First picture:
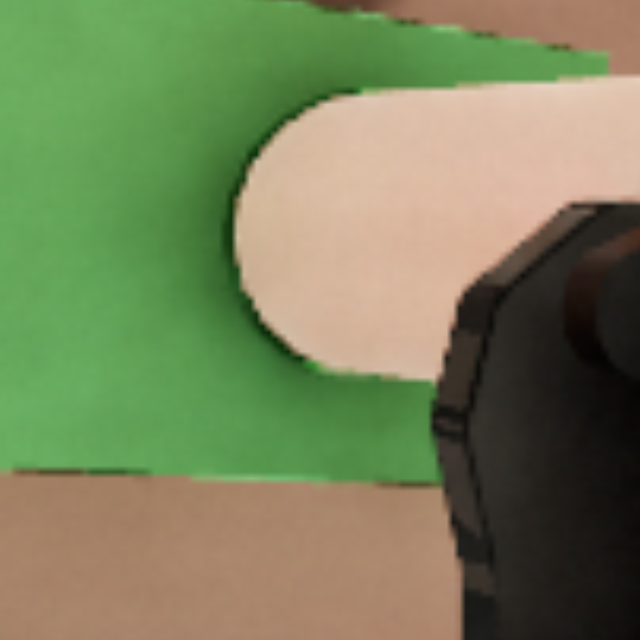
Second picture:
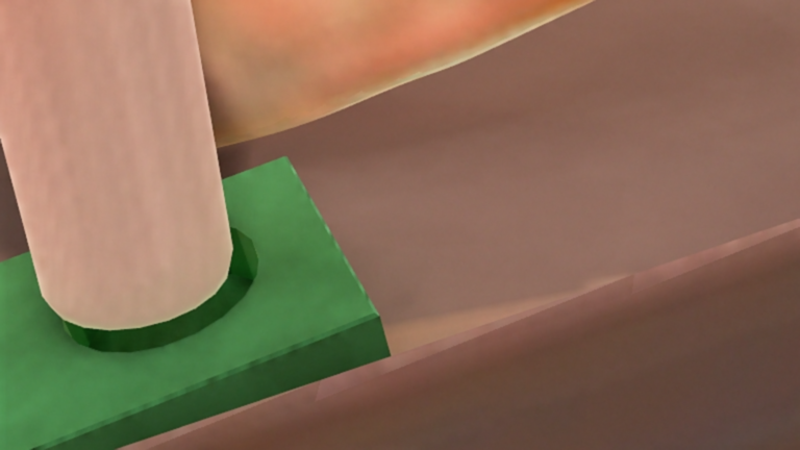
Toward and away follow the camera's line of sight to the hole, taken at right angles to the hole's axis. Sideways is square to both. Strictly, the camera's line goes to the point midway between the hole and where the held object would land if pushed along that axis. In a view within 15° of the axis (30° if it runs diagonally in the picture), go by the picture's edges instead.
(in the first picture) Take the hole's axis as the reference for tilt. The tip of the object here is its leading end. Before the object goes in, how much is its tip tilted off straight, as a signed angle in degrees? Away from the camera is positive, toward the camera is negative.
-8°

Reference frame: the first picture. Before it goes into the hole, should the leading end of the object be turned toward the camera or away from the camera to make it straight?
away

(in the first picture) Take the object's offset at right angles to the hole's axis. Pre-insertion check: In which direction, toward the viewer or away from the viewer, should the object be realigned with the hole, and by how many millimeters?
Away from the viewer, 3.0 mm

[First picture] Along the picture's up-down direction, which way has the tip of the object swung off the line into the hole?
Downward
